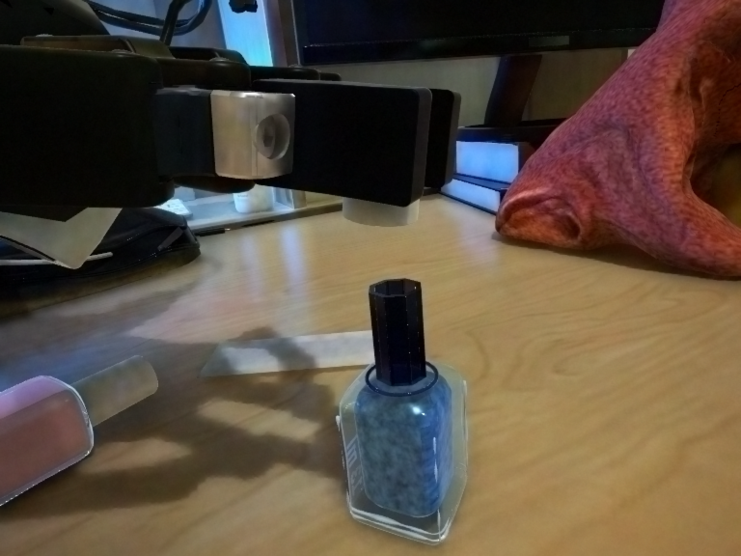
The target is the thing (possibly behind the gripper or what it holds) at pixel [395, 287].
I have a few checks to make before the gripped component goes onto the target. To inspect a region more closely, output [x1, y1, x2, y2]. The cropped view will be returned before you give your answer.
[320, 180, 450, 310]
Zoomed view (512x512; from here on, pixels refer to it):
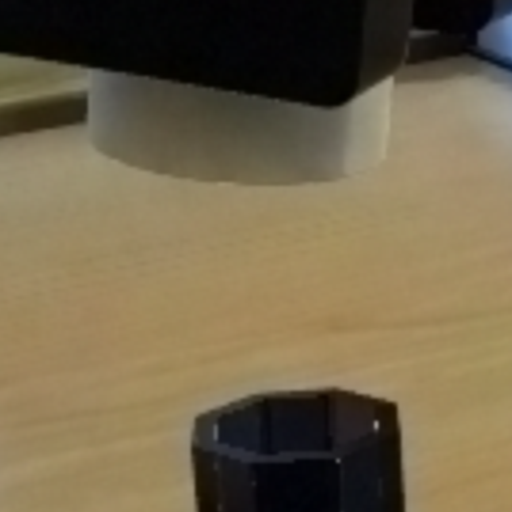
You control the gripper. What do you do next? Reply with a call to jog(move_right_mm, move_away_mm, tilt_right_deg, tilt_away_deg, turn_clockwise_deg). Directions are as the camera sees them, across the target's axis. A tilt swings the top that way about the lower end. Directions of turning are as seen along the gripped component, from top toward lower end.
jog(2.3, -1.5, -8, 5, 0)
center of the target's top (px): (296, 423)
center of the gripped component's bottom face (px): (235, 144)
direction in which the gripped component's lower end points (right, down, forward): [-0.06, 0.92, 0.39]
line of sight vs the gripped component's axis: 75°
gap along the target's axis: 17.4 mm
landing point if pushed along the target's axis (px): (259, 418)
